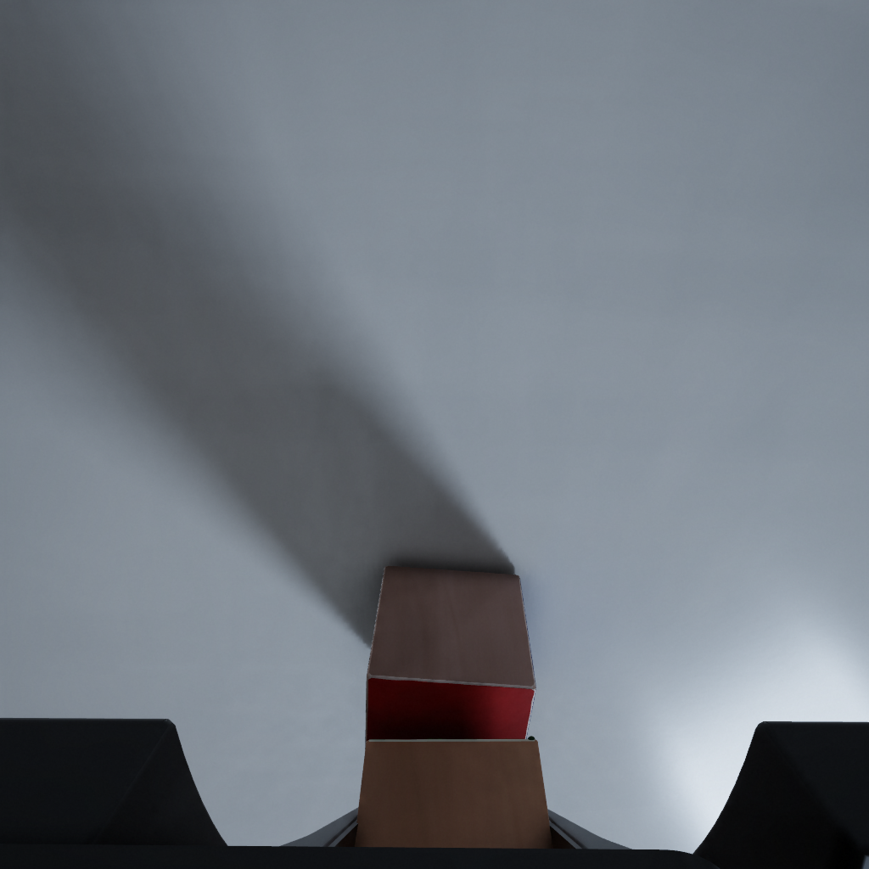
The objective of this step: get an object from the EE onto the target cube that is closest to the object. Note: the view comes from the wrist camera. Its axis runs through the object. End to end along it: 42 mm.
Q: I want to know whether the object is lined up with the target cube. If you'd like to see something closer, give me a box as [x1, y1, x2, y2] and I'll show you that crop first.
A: [330, 569, 630, 869]
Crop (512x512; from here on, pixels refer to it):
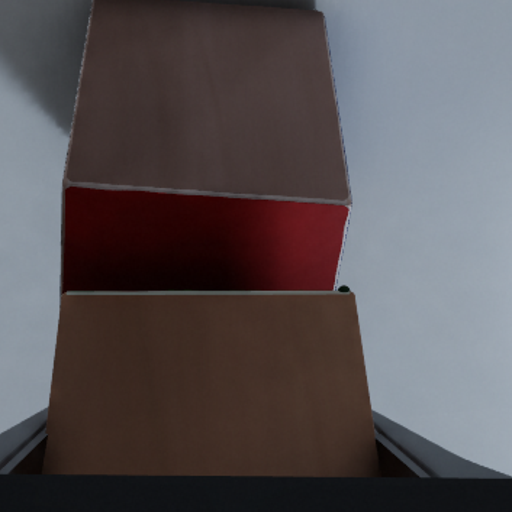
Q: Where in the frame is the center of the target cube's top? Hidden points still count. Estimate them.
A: [197, 291]
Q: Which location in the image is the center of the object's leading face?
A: [209, 367]
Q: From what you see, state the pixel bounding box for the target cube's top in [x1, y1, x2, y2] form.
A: [57, 182, 354, 388]
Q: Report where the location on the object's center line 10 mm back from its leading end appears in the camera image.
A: [210, 442]
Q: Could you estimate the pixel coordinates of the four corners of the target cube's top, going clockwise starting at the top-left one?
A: [59, 182], [354, 202], [318, 388], [57, 370]
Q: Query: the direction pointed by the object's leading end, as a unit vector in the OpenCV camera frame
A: [0.01, -0.50, 0.87]
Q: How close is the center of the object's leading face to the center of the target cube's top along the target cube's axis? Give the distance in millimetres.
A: 7.6 mm
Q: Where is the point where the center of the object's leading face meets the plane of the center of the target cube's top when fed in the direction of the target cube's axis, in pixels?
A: [209, 318]
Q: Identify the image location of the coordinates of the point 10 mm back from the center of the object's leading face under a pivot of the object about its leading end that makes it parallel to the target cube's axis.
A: [208, 439]
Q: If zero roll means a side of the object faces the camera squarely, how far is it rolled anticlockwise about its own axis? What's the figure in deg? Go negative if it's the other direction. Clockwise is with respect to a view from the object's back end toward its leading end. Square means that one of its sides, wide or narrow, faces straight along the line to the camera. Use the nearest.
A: 0
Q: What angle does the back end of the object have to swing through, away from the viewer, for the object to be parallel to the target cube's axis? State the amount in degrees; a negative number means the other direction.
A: -4
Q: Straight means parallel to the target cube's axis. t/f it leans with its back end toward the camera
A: false
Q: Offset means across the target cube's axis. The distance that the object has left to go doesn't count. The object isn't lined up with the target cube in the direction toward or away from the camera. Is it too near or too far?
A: Too far
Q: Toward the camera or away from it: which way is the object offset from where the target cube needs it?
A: Away
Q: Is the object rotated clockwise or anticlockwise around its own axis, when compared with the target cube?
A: anticlockwise
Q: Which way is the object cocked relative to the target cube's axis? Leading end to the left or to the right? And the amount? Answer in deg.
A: 1° left
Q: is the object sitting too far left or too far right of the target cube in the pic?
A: too far right
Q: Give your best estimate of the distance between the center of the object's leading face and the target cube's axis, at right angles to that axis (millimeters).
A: 6.1
